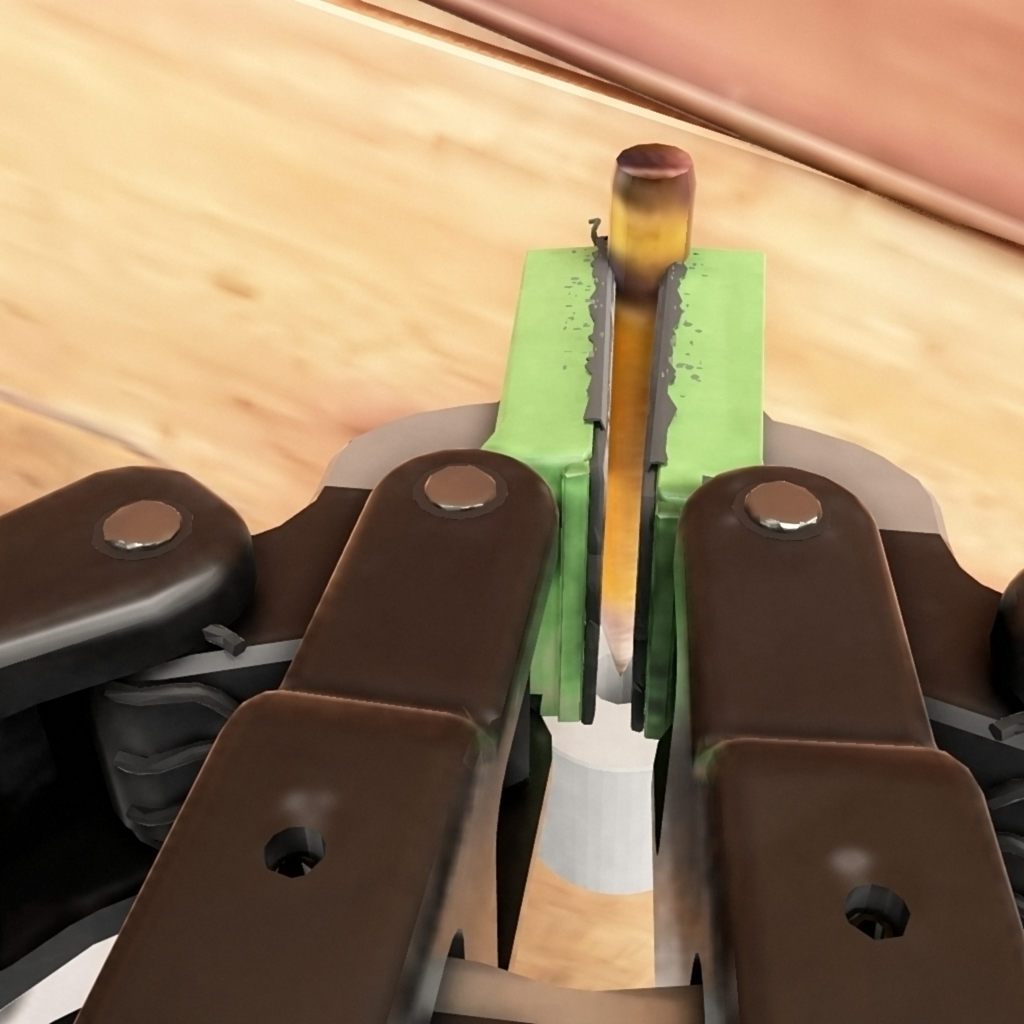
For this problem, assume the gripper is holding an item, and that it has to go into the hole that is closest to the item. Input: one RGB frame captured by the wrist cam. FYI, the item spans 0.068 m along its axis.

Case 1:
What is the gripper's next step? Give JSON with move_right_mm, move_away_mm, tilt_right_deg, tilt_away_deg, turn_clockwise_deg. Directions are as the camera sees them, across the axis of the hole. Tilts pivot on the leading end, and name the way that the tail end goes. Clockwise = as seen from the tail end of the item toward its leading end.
{"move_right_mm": 0.1, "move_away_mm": 7.4, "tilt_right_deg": -1, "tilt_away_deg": -1, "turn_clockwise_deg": 0}
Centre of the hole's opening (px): (620, 677)
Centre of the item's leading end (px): (620, 676)
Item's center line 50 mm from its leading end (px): (641, 337)
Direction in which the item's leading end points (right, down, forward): [0.02, 0.73, 0.69]
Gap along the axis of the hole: 10 mm
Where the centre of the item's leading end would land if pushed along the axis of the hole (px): (618, 724)
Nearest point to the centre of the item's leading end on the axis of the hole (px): (622, 630)
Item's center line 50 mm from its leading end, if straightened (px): (633, 342)
